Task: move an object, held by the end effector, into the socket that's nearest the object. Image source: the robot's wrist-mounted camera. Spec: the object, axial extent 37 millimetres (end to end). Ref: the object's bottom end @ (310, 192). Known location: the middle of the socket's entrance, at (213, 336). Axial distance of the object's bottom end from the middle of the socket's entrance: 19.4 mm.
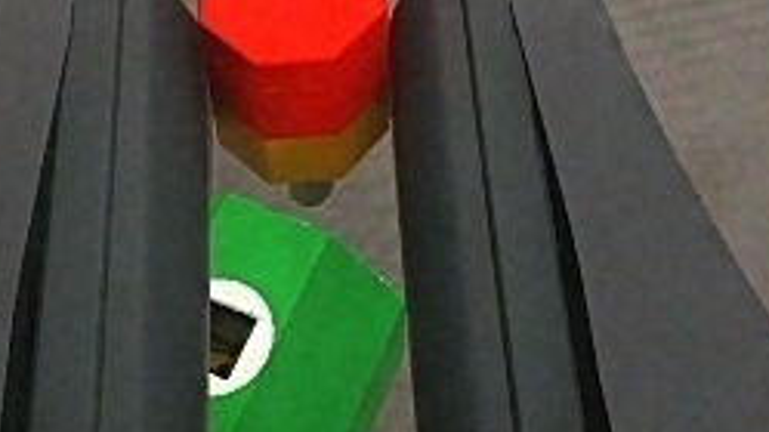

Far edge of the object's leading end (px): (306, 172)
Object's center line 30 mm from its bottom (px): (296, 28)
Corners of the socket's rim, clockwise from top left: (202, 297), (255, 320), (225, 376), (171, 352)
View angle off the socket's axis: 25°
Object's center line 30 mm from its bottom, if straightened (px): (291, 22)
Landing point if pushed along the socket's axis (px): (320, 279)
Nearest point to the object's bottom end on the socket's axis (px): (193, 251)

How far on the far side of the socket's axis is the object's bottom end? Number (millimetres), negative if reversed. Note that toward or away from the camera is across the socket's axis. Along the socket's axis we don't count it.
3.6

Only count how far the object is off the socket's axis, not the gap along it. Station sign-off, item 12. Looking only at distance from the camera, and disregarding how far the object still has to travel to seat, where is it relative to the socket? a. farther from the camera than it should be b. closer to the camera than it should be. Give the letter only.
a

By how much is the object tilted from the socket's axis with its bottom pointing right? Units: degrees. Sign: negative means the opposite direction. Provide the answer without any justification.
-1
